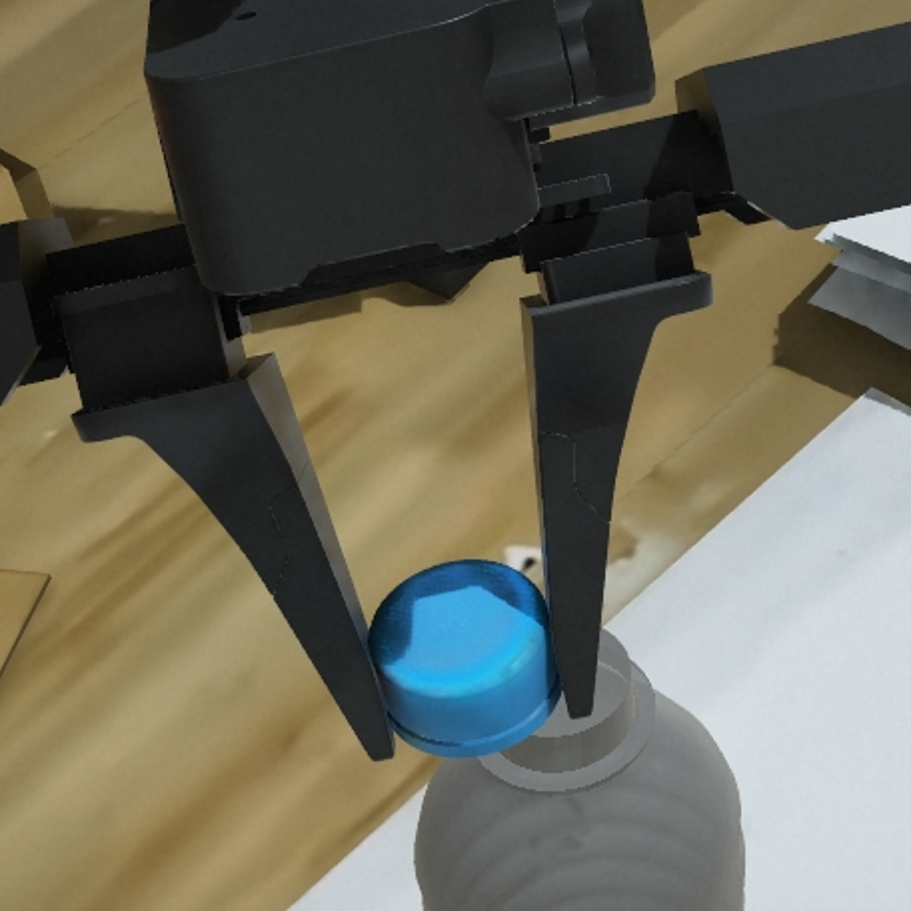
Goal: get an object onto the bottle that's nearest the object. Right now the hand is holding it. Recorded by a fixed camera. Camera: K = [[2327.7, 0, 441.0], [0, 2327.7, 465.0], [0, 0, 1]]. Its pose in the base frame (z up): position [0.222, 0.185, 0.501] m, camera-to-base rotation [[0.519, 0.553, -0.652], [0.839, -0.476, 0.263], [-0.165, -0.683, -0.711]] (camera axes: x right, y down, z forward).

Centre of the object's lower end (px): (472, 685)
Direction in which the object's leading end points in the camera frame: [0.20, 0.71, 0.67]
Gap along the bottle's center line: 4.1 mm
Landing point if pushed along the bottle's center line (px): (476, 700)
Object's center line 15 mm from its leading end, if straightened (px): (458, 630)
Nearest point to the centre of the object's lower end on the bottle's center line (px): (553, 661)

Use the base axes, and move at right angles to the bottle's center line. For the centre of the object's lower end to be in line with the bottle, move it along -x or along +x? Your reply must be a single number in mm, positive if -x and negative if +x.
-4.6

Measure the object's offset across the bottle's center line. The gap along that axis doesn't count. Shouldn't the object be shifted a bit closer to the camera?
No

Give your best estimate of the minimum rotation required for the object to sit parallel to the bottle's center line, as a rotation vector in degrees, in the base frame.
[0, 3, 0]

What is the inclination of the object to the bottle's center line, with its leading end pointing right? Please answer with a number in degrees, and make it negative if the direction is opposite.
1

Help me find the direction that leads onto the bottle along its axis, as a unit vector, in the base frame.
[0.00, 0.00, -1.00]

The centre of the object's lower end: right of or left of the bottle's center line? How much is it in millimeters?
Left, 14.5 mm

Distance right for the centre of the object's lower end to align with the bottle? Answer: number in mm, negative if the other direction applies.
14.5

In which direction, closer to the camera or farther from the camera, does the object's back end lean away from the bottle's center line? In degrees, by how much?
Farther, 3 deg

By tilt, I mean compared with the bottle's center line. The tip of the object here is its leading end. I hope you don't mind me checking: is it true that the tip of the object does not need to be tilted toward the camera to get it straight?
Yes

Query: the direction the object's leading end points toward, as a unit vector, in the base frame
[0.06, 0.00, -1.00]
